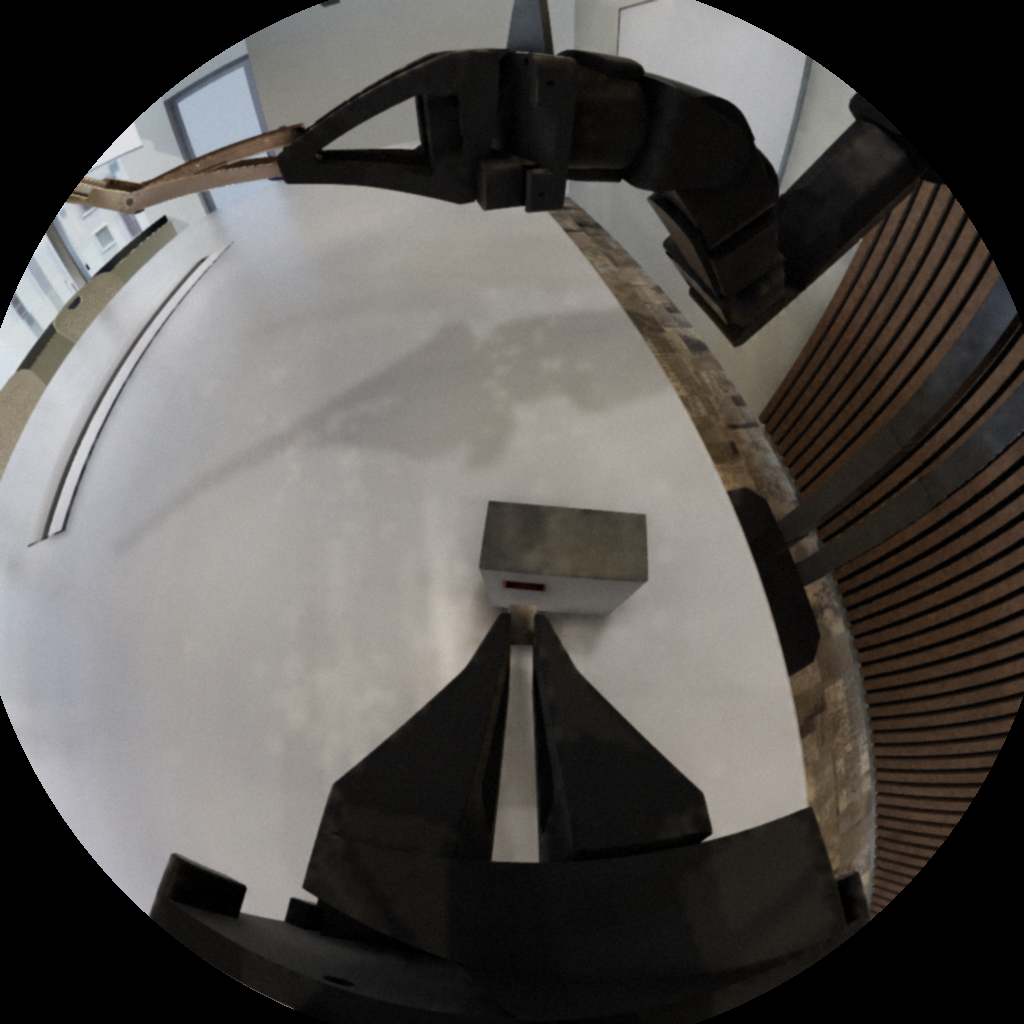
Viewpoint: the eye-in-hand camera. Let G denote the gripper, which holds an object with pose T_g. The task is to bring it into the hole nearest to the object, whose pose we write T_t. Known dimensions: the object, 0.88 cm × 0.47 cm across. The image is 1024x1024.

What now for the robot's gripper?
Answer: Swing the object's back end 5° to the left and 16° nearer to the camera, pivoting on its leading end. Shift the object 2.6 mm nearer to the camera. Then slide it straight in.

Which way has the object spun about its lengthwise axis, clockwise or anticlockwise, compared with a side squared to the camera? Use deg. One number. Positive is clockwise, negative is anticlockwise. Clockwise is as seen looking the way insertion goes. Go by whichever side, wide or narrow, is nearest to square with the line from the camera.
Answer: 0
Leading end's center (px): (522, 604)
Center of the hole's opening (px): (524, 586)
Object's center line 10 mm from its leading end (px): (522, 636)
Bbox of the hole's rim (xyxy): [504, 580, 544, 591]
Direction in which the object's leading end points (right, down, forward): [0.02, -0.98, 0.18]
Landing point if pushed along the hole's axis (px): (524, 588)
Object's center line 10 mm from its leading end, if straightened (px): (519, 636)
